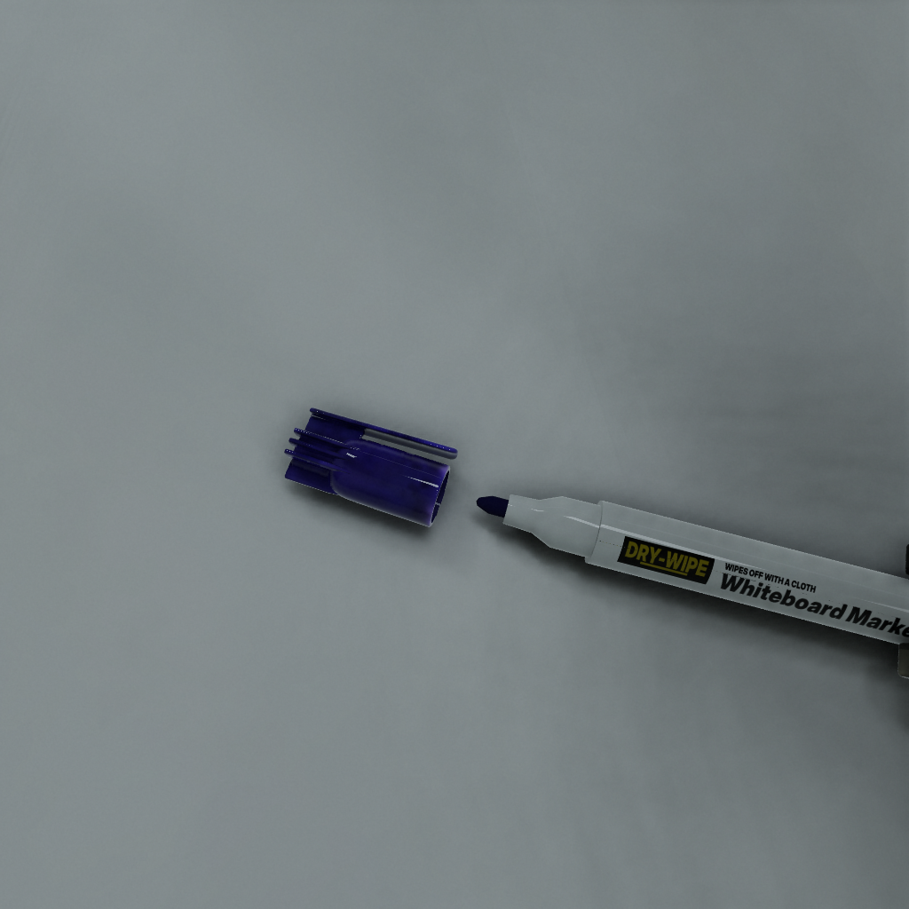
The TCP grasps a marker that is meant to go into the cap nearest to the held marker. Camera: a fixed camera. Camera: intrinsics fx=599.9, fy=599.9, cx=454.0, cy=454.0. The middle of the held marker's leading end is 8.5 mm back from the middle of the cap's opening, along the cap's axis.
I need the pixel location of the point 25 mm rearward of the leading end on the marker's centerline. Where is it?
[578, 527]
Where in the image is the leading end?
[476, 501]
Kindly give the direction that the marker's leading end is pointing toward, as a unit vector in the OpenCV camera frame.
[-0.97, -0.24, 0.09]
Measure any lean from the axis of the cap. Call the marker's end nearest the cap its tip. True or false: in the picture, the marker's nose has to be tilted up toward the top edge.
True
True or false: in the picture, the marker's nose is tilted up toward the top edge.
False
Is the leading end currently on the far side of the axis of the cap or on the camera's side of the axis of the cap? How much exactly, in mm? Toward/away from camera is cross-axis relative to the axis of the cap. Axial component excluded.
Hard to tell from this view: somewhere between 5 mm to the camera's side and 5 mm to the far side. A closer look or another angle would help.
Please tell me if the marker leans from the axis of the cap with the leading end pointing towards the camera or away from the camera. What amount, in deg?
0.5° towards
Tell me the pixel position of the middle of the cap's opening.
[440, 496]
